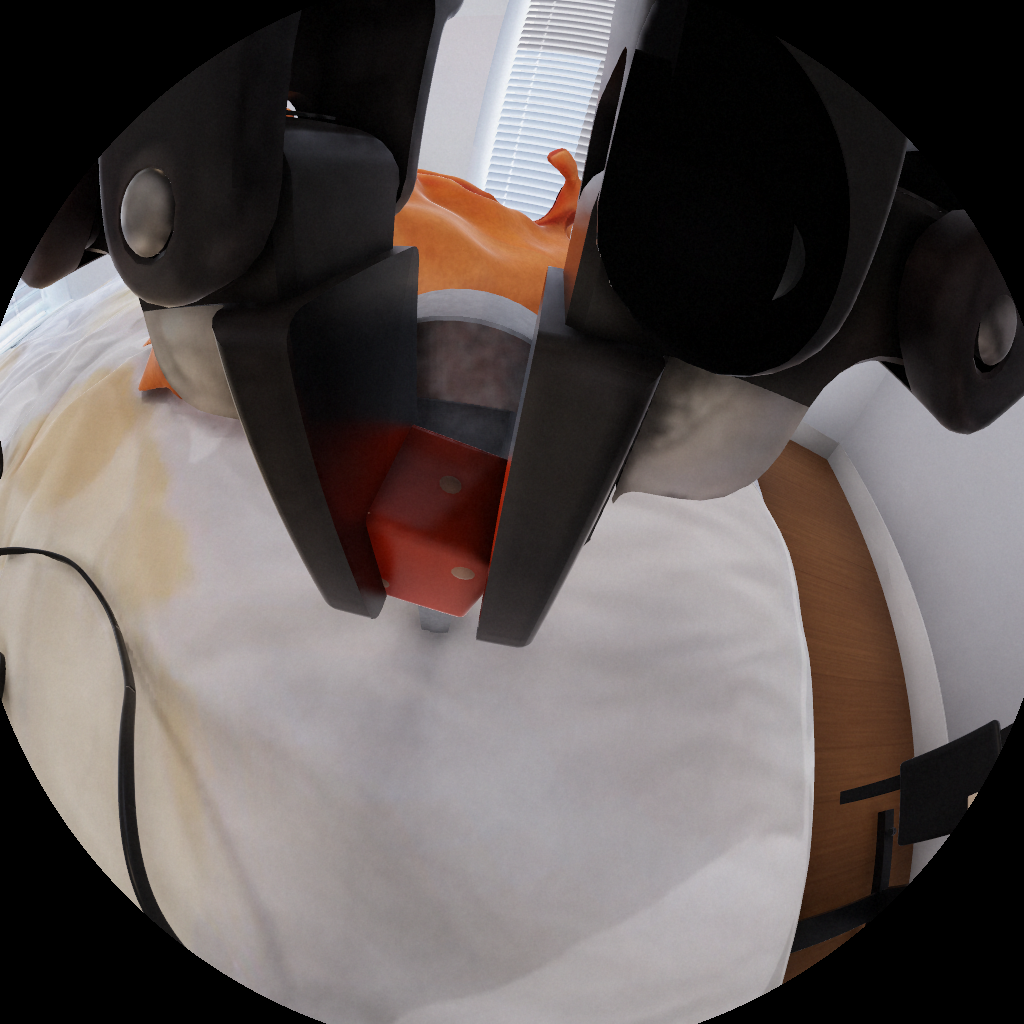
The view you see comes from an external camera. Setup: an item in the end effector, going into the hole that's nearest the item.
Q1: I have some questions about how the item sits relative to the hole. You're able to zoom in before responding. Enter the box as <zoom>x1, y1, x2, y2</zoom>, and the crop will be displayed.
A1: <zoom>270, 280, 610, 620</zoom>
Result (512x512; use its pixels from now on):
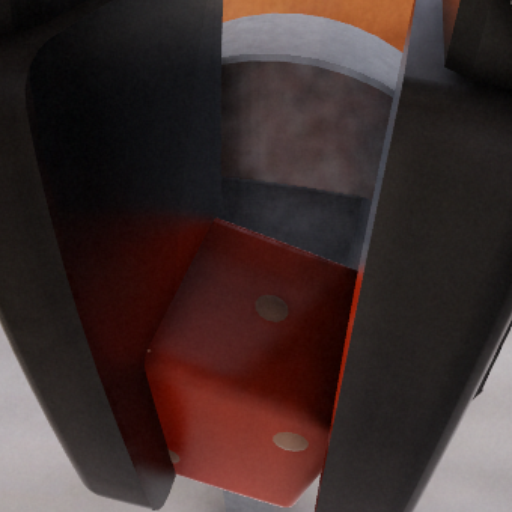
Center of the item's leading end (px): [266, 300]
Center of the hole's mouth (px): [272, 256]
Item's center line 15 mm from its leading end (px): [226, 437]
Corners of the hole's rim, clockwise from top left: [185, 171], [377, 198], [343, 327], [187, 306]
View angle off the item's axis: 47°
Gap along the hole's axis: 6.4 mm
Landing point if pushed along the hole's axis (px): [274, 256]
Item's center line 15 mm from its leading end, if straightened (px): [245, 438]
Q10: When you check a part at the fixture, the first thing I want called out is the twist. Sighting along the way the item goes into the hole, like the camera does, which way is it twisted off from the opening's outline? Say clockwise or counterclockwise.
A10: clockwise
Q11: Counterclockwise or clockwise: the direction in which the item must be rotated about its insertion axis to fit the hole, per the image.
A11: counterclockwise
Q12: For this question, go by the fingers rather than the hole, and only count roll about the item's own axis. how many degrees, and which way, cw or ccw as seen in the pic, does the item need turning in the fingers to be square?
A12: 15° ccw
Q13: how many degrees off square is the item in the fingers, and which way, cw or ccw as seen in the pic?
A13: 15° cw
